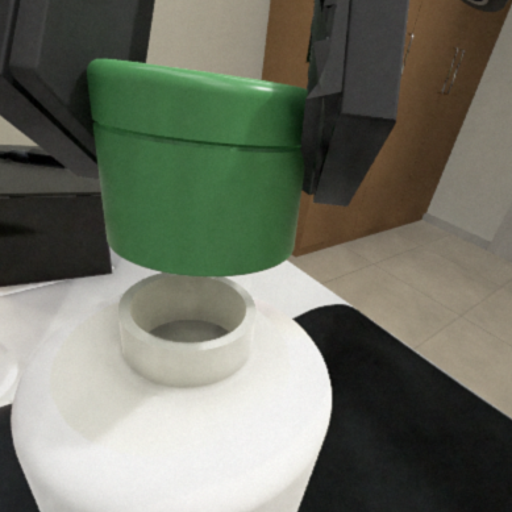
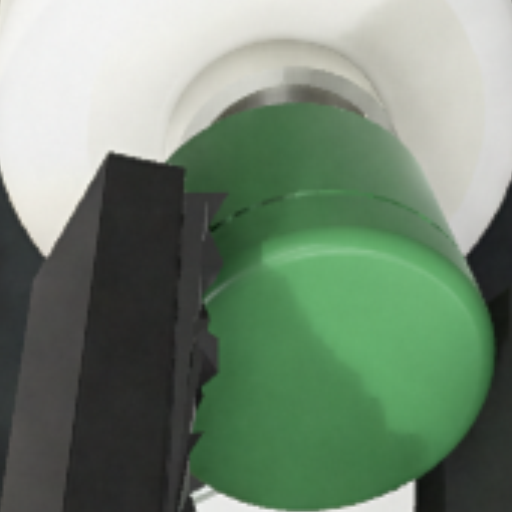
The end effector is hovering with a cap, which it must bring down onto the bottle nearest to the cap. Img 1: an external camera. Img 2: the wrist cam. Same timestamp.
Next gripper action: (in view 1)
Tilt the cap's tail end 7 degrees to the near side, pivoting on its leading end. Shift the cap 2 mm left and 1 mm to the near side. Then push it straight on.
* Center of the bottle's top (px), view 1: (190, 305)
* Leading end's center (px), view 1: (205, 238)
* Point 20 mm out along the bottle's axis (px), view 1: (193, 210)
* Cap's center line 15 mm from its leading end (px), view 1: (206, 150)
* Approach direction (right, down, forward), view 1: [-0.17, 0.81, 0.57]
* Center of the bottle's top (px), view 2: (289, 178)
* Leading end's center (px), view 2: (284, 239)
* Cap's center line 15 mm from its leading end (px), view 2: (308, 321)
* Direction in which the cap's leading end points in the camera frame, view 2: [-0.17, -0.57, 0.80]
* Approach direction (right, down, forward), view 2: [-0.15, -0.47, 0.87]
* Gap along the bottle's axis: 14 mm
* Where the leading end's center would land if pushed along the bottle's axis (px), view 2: (268, 186)
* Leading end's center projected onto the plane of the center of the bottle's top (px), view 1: (202, 302)
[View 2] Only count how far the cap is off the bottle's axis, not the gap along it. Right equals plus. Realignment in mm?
3 mm
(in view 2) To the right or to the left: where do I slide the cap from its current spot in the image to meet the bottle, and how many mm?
To the right, 3 mm
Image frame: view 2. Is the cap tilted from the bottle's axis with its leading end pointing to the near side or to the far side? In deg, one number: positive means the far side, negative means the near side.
-7
